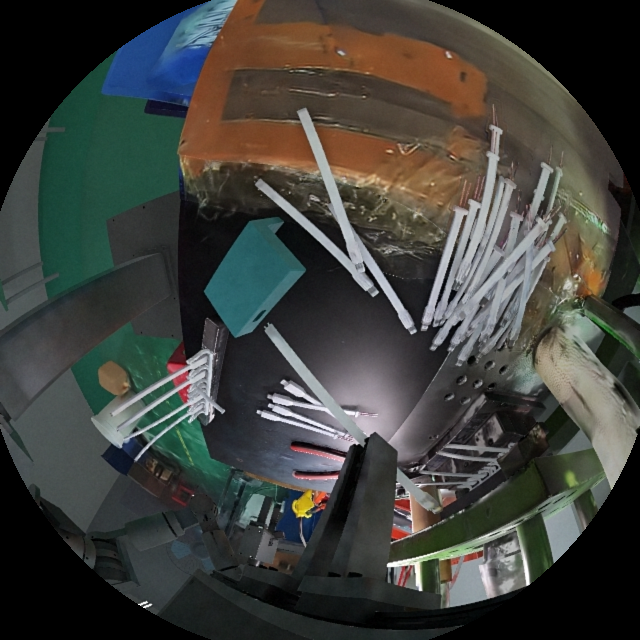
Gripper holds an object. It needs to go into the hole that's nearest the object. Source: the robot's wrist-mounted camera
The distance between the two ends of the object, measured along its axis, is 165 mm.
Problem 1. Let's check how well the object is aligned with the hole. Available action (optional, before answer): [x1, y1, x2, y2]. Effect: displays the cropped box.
[220, 280, 320, 380]
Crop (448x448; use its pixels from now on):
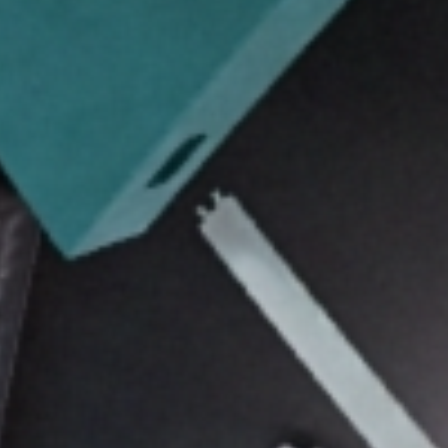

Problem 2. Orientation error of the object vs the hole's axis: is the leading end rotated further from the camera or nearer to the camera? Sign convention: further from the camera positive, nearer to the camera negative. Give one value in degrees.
+5

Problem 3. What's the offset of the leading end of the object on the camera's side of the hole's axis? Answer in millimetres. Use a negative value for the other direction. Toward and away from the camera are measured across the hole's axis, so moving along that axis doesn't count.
-2.2

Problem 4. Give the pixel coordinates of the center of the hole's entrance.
(176, 161)

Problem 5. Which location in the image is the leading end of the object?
(206, 200)

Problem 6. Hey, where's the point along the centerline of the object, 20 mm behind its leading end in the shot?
(302, 317)

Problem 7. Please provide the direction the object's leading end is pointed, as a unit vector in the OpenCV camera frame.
[-0.66, -0.73, 0.20]

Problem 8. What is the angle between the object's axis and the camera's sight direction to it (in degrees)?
71

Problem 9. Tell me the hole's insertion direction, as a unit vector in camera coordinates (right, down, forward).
[-0.64, -0.76, 0.12]

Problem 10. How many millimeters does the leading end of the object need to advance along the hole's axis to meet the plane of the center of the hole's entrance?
6.0 mm

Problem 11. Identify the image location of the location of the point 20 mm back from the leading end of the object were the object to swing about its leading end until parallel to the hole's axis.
(301, 321)

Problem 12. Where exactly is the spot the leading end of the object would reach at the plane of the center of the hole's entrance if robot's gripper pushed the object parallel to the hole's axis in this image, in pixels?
(179, 164)
